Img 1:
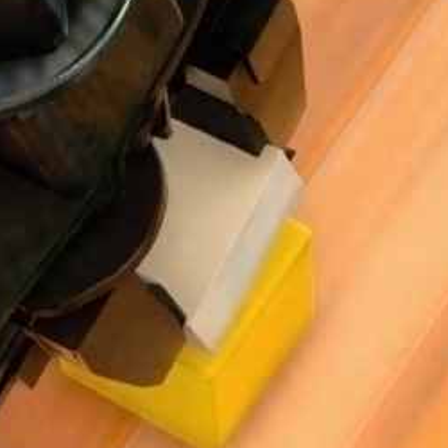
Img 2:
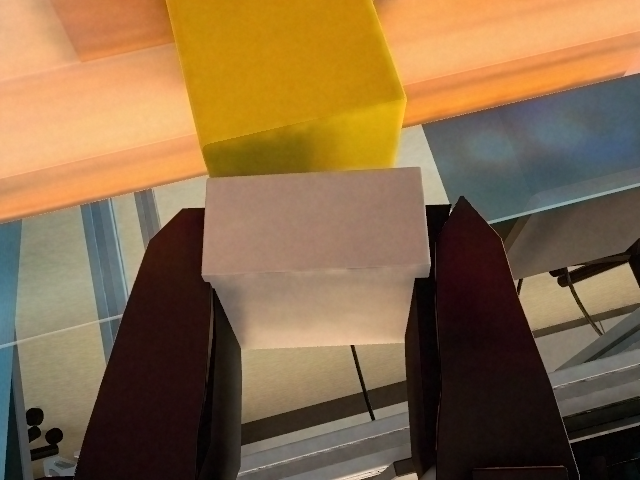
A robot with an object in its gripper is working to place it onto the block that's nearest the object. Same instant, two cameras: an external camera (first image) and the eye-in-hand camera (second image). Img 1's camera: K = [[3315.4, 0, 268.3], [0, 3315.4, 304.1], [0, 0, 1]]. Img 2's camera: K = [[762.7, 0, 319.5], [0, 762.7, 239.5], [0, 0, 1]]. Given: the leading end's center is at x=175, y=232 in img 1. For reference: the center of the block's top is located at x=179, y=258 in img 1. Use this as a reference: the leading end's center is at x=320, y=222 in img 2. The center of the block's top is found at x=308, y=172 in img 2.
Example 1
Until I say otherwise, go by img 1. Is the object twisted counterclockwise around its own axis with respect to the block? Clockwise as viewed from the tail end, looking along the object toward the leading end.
yes
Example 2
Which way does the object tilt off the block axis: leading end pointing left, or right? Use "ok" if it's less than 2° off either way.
right
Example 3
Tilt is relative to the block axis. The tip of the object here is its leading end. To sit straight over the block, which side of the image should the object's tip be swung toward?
Left
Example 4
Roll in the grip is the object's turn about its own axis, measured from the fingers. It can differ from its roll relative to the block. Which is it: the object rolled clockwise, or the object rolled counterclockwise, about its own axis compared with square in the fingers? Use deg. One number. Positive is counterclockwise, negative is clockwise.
+2
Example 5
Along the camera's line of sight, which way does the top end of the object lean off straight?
Toward the camera
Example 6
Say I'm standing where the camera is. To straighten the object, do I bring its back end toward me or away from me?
Away
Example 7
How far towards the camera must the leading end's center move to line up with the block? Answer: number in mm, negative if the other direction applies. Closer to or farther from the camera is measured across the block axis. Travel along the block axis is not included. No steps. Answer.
-0.3
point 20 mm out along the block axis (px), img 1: x=172, y=193
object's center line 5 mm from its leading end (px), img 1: x=166, y=221
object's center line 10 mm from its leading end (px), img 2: x=321, y=283
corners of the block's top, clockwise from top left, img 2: x=198, y=148, x=410, y=98, x=392, y=191, x=225, y=231
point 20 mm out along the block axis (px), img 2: x=342, y=292
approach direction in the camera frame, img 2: [-0.26, -0.90, 0.36]
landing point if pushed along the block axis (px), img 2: x=306, y=173
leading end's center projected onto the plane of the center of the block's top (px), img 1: x=178, y=259
